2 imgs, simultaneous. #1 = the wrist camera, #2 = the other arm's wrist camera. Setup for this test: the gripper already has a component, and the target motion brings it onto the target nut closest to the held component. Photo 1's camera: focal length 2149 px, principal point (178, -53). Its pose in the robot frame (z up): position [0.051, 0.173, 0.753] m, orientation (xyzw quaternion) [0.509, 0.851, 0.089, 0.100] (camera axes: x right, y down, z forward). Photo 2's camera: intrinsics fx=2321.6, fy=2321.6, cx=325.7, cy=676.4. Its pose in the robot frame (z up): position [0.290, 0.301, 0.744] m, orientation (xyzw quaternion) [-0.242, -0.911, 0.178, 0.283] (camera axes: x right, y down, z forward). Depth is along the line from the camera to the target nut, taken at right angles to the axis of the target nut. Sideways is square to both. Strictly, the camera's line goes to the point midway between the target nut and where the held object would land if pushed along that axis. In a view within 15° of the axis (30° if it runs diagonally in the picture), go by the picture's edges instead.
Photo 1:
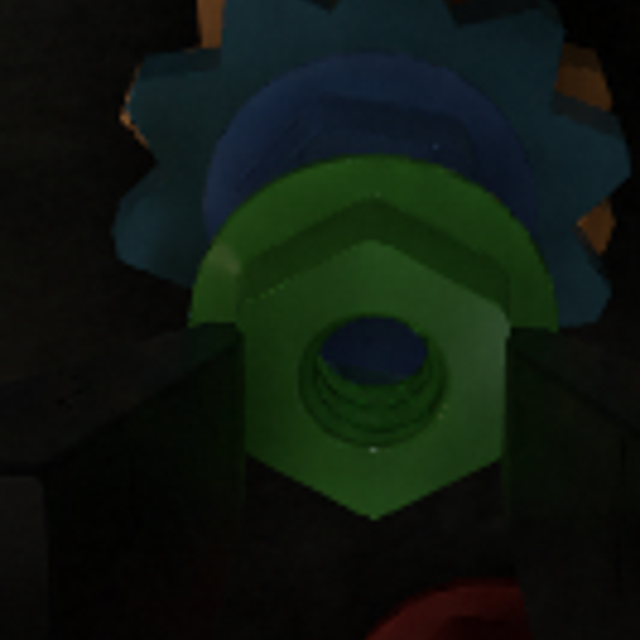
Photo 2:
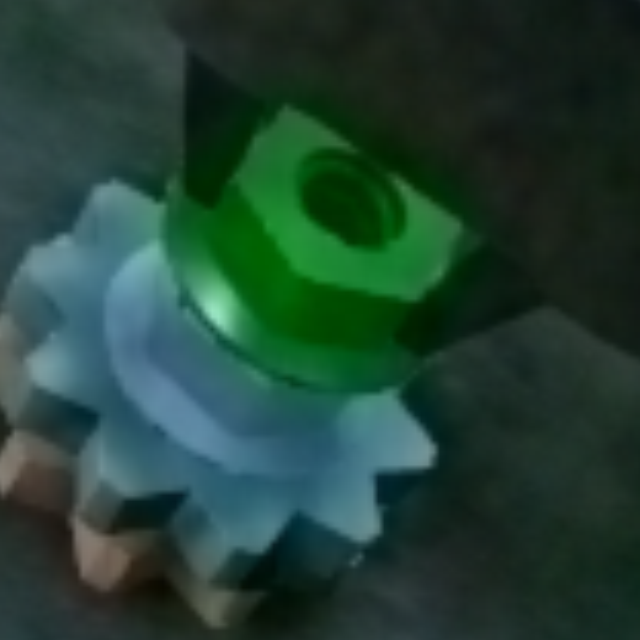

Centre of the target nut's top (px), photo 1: (369, 255)
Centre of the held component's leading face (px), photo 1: (373, 320)
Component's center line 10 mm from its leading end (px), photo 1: (372, 370)
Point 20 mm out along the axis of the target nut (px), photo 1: (371, 344)
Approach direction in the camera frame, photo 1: [0.08, -0.25, 0.96]
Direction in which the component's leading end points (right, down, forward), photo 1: [0.09, -0.27, 0.96]
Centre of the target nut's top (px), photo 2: (280, 297)
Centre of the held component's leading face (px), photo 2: (304, 267)
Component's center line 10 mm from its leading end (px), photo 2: (342, 211)
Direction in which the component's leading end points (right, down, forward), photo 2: [-0.41, 0.45, 0.79]
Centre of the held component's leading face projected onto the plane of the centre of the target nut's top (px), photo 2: (272, 313)
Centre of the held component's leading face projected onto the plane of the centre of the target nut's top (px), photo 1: (372, 283)

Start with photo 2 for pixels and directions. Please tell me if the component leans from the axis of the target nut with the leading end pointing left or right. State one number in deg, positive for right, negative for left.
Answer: 1

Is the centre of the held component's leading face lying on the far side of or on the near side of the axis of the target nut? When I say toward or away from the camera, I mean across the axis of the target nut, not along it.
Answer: Near side
